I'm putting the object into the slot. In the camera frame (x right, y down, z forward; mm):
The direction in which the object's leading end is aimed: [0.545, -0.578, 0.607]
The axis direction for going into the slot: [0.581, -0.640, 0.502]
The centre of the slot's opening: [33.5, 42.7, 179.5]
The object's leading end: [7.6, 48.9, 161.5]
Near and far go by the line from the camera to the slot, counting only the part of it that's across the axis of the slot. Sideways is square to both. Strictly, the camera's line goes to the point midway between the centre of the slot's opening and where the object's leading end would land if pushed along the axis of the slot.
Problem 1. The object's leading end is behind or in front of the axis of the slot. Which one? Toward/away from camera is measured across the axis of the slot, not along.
In front
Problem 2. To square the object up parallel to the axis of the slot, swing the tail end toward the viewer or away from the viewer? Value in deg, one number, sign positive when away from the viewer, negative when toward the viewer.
7
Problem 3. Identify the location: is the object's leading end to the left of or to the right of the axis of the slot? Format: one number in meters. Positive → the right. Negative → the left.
-0.013
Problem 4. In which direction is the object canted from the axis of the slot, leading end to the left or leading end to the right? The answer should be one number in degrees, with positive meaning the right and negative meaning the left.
-1
